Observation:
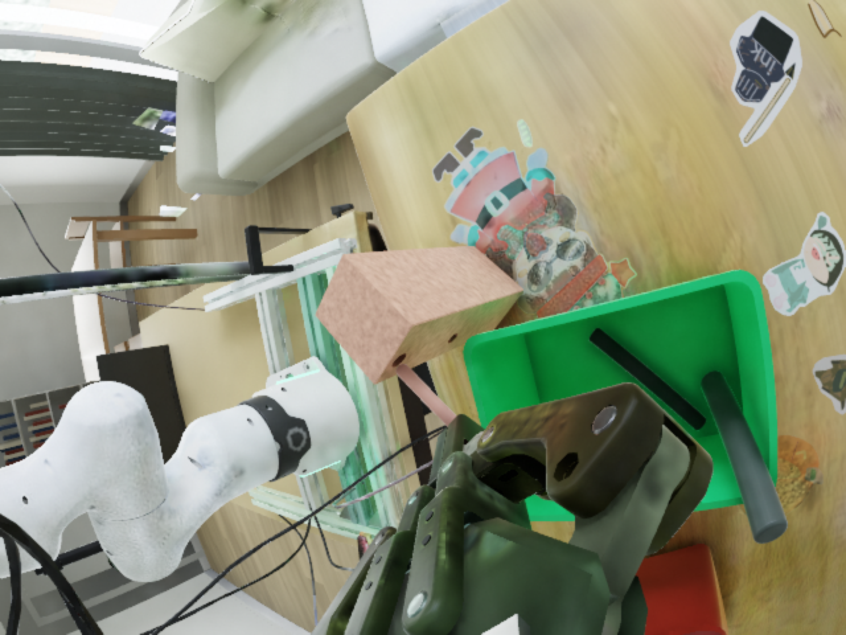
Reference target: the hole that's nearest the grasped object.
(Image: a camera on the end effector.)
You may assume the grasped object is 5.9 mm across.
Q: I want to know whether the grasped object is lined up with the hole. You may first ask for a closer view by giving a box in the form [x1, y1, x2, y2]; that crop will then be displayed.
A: [340, 340, 480, 480]
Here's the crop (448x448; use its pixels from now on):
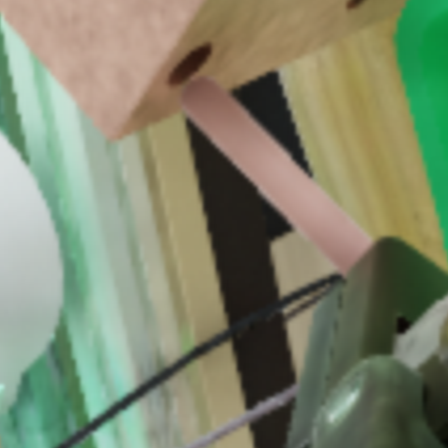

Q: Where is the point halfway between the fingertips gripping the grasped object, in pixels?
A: (412, 313)

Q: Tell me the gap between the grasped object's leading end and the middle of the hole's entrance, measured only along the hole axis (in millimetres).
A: 1.5 mm

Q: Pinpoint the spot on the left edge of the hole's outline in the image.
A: (167, 86)

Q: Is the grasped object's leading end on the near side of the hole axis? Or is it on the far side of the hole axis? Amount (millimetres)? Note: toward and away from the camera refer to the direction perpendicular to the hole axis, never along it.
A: far side, 1.8 mm

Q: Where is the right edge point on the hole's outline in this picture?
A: (212, 44)

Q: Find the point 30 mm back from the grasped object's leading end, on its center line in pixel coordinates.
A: (341, 241)

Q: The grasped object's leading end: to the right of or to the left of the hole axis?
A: left

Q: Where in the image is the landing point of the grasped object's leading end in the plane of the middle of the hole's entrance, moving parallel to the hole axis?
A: (182, 77)

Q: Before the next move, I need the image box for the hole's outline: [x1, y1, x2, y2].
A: [166, 43, 213, 86]

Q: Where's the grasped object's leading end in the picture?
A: (189, 85)
